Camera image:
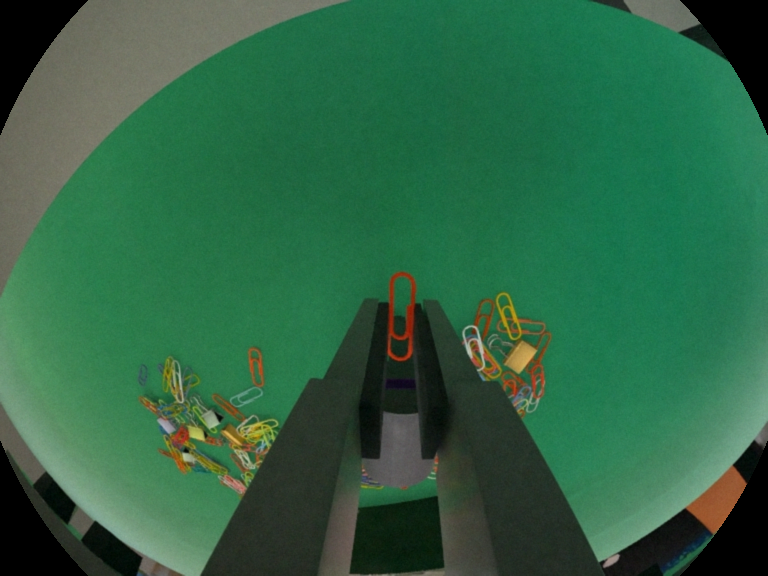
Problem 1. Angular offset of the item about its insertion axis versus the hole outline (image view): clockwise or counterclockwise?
clockwise
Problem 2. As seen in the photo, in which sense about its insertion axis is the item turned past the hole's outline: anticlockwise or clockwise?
clockwise
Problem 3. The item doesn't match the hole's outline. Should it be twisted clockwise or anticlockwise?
anticlockwise
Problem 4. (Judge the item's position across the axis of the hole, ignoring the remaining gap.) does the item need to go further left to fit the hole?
no
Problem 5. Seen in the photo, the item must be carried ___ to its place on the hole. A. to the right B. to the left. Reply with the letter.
A
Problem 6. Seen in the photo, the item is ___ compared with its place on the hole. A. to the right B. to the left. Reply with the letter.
B
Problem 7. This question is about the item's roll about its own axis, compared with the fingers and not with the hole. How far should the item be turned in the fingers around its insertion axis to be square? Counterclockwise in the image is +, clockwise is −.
14°
